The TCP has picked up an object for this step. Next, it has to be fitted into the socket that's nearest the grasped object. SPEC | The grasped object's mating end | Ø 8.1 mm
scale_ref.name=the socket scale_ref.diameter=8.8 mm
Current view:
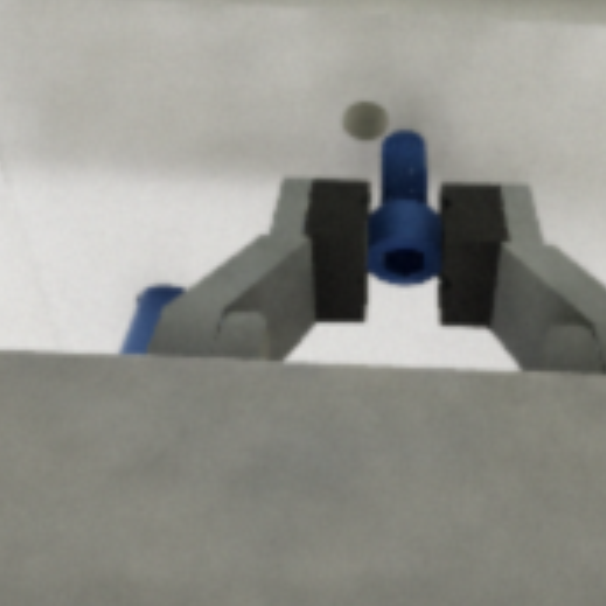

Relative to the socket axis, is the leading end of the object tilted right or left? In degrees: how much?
1° left

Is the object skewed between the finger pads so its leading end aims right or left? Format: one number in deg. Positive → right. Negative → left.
-1

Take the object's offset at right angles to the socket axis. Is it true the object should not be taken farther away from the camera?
Yes

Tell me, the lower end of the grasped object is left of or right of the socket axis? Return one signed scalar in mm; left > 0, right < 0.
-7.4

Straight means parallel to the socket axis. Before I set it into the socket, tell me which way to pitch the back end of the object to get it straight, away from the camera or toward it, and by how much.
Toward the camera by 5°

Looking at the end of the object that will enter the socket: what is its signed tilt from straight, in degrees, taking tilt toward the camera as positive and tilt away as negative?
5°
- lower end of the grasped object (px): (403, 144)
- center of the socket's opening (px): (365, 121)
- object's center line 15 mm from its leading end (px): (404, 203)
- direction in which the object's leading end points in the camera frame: [0.05, -0.65, 0.76]
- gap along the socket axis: 4.8 mm
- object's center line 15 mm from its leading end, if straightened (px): (402, 198)
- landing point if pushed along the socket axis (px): (404, 129)
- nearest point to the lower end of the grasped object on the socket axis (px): (364, 136)
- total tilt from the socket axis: 5°
